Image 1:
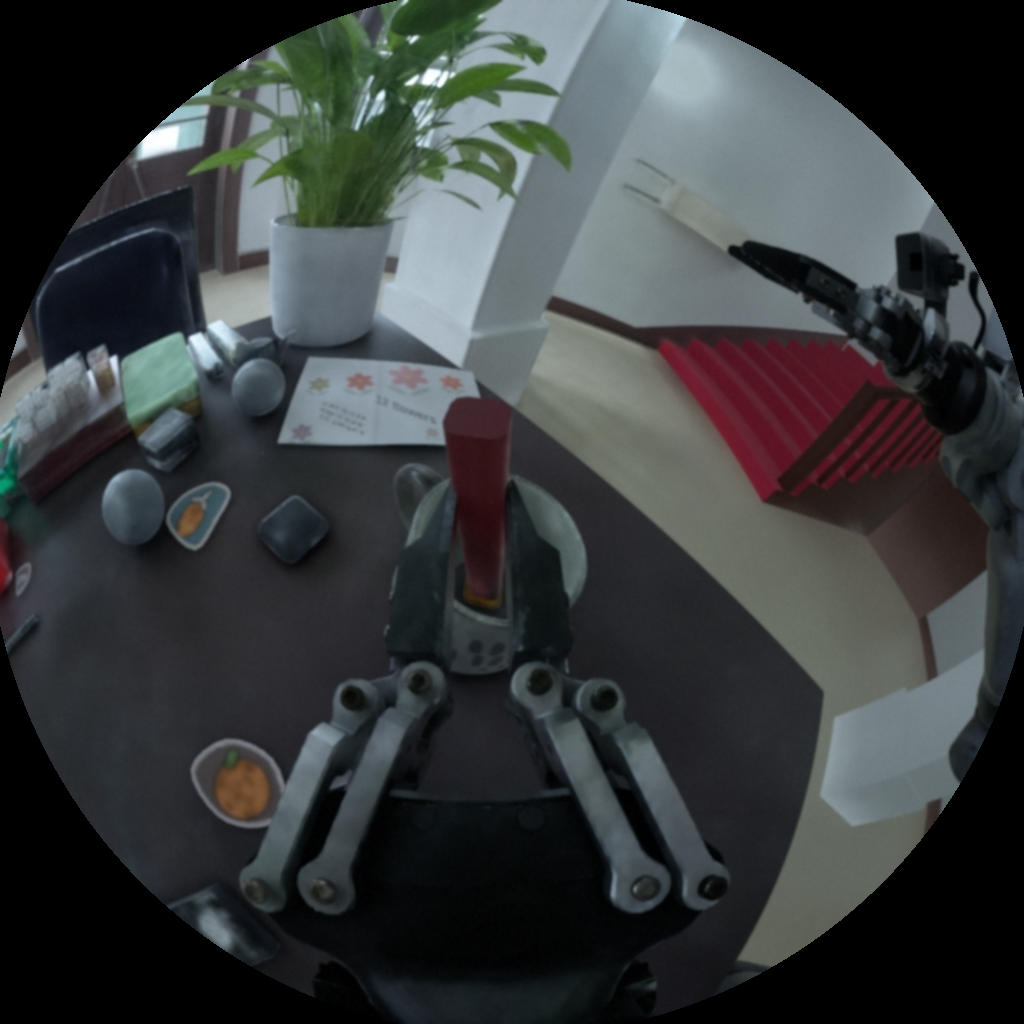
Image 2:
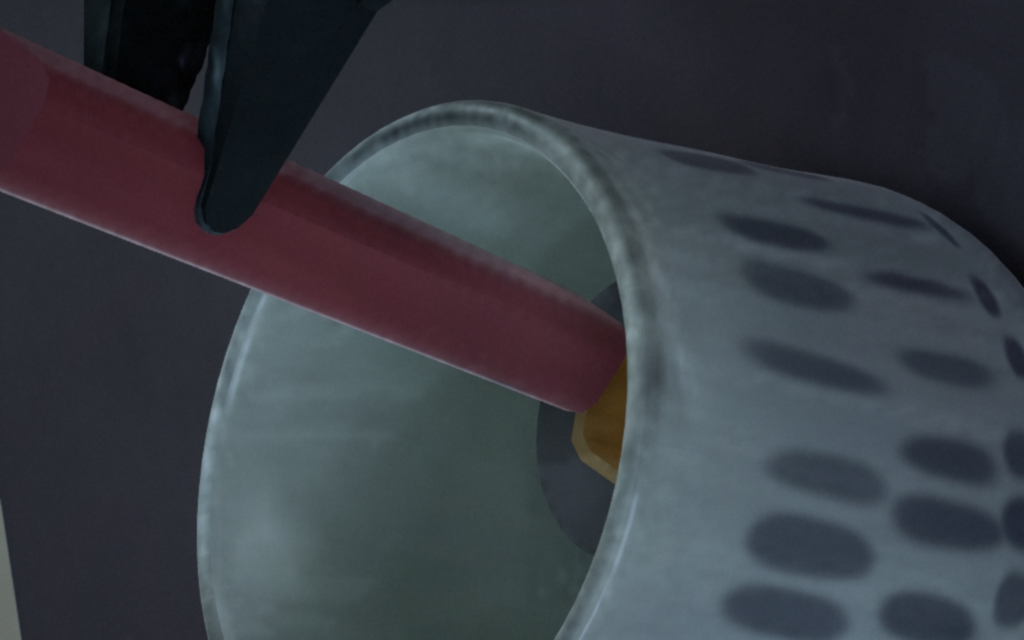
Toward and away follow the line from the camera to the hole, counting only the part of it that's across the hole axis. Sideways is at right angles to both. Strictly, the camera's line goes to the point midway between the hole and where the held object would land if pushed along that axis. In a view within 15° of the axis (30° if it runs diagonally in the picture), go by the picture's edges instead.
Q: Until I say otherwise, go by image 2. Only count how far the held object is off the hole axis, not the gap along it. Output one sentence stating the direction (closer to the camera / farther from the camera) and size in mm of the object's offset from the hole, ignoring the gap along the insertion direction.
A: The object is 4.3 mm closer to the camera.
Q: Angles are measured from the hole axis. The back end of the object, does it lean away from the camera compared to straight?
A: No
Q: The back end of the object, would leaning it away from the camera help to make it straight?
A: Yes
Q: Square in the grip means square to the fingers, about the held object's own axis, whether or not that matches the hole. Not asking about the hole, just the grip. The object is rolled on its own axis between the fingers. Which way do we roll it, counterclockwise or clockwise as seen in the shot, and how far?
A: Counterclockwise, 11.8°
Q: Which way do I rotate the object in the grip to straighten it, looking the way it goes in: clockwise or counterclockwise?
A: counterclockwise
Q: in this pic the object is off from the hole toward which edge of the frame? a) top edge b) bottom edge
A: a
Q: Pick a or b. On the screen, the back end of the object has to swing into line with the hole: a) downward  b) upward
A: a
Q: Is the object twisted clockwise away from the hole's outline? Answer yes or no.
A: Yes
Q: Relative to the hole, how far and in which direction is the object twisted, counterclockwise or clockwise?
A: It's twisted 4.6° clockwise.
